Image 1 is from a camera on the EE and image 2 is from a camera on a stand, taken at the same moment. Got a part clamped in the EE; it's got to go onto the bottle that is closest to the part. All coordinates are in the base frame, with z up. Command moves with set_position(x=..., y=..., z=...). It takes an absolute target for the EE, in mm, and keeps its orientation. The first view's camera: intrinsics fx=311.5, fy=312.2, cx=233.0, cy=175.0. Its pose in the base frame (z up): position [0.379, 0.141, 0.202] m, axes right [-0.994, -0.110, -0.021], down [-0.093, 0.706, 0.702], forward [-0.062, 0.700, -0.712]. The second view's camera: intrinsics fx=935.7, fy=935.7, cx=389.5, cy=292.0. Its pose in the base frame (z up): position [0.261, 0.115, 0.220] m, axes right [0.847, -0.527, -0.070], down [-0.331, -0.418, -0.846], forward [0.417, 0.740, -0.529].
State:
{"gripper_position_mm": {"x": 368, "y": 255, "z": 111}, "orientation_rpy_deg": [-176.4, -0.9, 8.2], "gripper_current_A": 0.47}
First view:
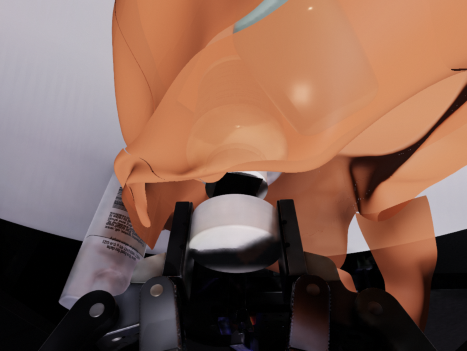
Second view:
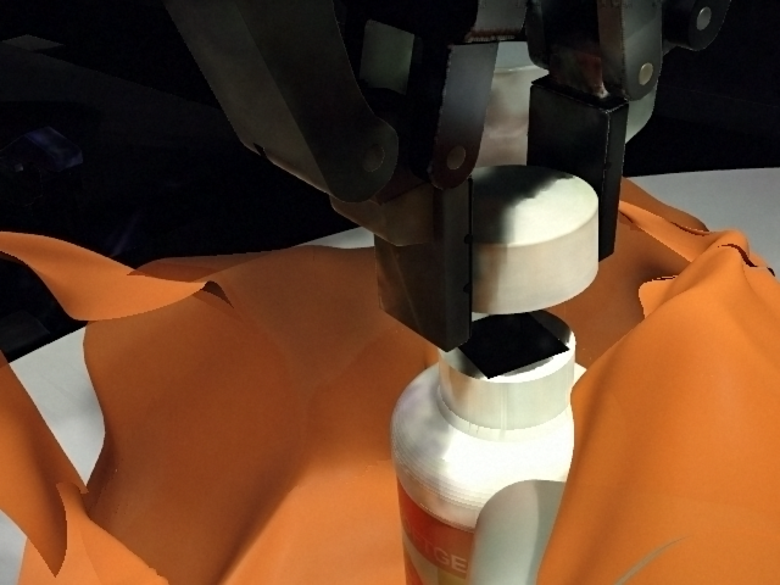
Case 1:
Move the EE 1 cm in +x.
set_position(x=378, y=255, z=111)

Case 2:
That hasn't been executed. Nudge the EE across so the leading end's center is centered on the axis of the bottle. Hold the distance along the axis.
set_position(x=368, y=255, z=111)
